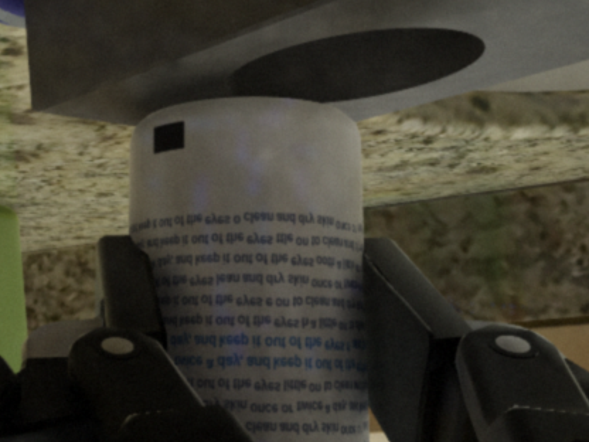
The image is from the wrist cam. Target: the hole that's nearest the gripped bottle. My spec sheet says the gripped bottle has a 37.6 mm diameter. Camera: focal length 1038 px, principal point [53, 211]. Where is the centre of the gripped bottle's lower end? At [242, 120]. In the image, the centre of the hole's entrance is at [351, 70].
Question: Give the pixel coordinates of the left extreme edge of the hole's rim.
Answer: [225, 87]
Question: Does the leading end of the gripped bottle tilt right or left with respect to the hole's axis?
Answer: right
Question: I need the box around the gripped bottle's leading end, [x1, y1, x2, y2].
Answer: [136, 91, 353, 144]
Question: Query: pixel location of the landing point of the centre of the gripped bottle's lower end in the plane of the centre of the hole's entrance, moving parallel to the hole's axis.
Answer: [240, 101]
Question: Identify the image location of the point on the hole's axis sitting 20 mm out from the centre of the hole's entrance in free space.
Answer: [367, 198]
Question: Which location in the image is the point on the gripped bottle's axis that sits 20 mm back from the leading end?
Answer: [243, 239]
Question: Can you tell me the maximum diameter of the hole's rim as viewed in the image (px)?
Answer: 261
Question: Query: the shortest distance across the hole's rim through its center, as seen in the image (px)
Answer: 66
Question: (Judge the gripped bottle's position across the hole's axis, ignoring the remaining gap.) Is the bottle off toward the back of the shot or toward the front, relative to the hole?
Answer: Toward the back
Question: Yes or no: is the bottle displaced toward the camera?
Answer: No
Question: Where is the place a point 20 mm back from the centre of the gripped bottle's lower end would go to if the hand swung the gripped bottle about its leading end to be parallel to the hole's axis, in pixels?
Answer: [255, 239]
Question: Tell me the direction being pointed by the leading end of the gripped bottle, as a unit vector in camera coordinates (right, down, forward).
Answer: [0.02, -0.99, 0.16]
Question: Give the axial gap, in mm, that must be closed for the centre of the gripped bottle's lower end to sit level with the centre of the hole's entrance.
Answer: 3 mm
